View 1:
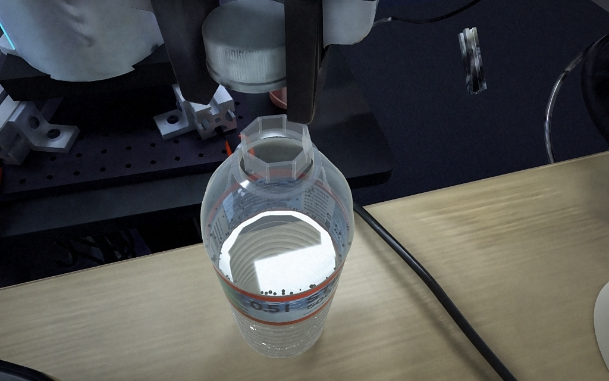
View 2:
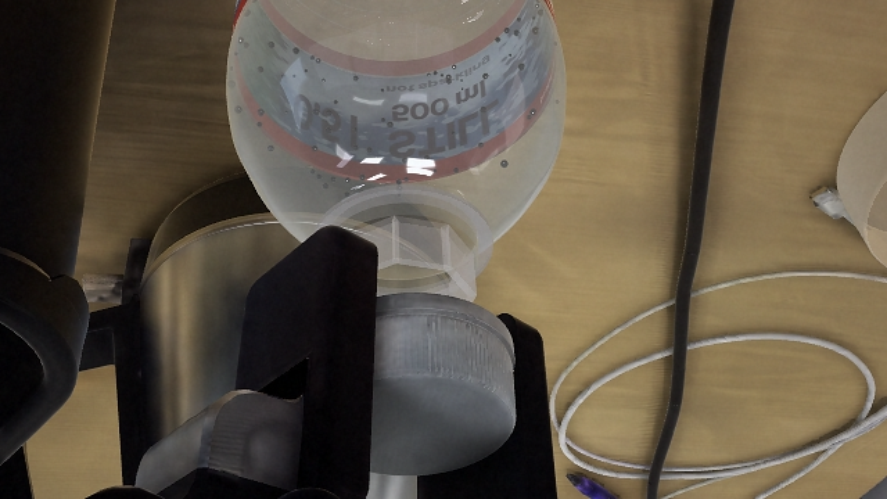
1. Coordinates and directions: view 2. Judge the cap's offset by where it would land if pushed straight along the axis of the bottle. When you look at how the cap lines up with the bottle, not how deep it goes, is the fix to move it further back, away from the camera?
Yes

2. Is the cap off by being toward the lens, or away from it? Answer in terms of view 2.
Toward the lens, 14.0 mm.

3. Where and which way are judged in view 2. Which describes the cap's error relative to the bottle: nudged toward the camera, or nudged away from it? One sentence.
It's nudged toward the camera.
